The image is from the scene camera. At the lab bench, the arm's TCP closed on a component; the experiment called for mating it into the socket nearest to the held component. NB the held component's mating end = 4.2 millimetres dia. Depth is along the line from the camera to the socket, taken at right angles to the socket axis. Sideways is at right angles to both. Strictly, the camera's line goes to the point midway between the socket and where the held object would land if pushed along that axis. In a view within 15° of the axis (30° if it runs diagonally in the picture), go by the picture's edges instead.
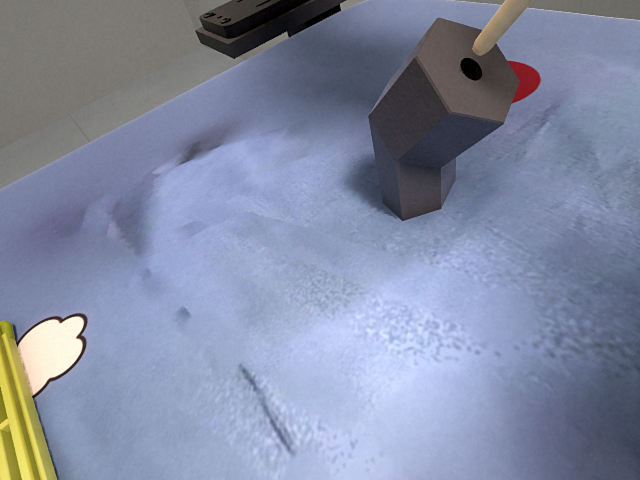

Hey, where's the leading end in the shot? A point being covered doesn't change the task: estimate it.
(477, 50)
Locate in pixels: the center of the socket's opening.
(471, 69)
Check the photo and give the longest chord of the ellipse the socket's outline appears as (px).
27
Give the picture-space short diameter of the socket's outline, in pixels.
18
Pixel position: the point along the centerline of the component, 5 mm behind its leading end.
(492, 32)
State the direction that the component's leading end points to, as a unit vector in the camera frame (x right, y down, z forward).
[-0.27, 0.33, 0.91]
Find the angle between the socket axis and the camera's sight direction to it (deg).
55
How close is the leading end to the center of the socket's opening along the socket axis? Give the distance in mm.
5.6 mm
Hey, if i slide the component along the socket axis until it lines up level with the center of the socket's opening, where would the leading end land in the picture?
(461, 67)
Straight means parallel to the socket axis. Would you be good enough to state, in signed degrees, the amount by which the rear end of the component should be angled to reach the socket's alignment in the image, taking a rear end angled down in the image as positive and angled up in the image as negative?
+5°
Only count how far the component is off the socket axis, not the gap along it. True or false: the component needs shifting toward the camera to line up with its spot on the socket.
False
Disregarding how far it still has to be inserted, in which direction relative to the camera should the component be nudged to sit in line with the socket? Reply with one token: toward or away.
away
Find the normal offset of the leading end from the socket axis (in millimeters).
2.9
